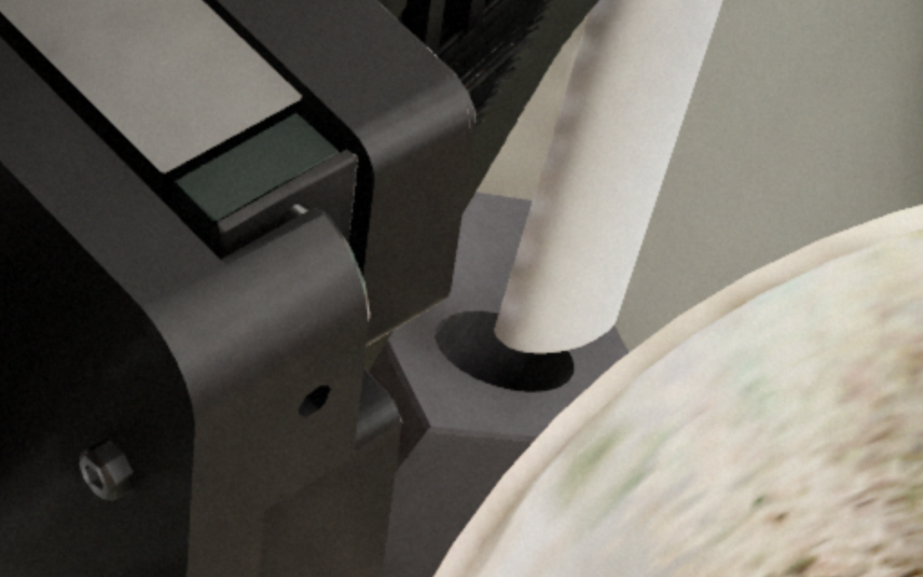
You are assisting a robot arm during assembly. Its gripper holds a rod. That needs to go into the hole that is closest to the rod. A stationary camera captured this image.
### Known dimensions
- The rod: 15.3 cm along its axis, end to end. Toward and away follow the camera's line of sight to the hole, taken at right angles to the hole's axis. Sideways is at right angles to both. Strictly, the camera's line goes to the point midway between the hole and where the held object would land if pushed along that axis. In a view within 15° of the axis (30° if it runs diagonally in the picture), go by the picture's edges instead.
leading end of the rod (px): (553, 329)
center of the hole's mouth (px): (505, 351)
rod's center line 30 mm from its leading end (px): (626, 100)
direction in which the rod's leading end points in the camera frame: [-0.21, 0.64, 0.74]
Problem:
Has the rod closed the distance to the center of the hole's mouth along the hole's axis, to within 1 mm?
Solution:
no
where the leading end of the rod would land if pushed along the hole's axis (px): (518, 375)
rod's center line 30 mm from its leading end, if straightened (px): (725, 107)
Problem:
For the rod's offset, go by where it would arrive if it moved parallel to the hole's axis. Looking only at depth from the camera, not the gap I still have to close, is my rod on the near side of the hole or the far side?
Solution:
It's on the near side.
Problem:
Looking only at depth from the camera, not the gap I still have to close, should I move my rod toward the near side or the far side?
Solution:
Toward the far side.
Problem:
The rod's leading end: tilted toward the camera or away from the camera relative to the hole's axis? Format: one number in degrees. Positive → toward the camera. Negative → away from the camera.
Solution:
-14
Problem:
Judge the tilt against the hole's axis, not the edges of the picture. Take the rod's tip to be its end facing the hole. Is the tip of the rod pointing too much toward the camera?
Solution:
No
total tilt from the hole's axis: 20 deg
